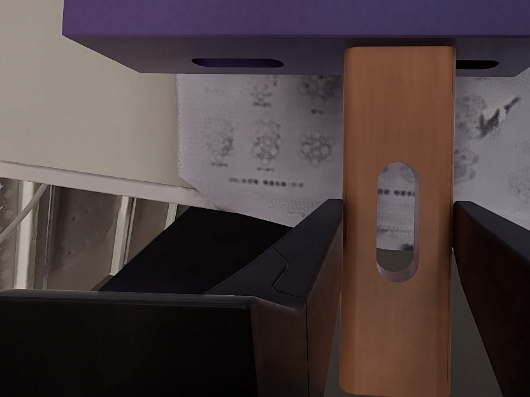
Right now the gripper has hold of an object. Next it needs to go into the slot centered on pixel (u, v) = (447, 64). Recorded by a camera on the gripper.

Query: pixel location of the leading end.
x=399, y=51

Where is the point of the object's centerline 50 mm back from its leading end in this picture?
x=395, y=240

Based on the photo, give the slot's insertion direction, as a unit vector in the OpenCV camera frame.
[0.03, -1.00, 0.04]

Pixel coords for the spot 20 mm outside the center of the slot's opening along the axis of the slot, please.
x=445, y=130

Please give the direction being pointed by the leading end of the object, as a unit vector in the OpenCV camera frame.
[0.01, -1.00, -0.01]

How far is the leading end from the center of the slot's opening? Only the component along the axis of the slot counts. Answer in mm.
1.5 mm

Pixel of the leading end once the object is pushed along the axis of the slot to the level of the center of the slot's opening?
x=399, y=45

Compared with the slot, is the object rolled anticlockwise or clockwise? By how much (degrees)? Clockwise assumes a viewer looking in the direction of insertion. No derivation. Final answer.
0 deg

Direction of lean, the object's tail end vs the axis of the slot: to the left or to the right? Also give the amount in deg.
0 deg

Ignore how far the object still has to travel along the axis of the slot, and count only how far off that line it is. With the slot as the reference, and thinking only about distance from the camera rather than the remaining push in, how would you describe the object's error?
Closer to the camera than the target

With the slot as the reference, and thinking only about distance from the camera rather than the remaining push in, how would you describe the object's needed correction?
Further from the camera

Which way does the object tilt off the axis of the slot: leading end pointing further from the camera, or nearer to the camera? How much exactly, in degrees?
Nearer, 3 deg

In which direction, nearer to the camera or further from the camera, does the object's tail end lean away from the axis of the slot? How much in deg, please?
Further, 3 deg
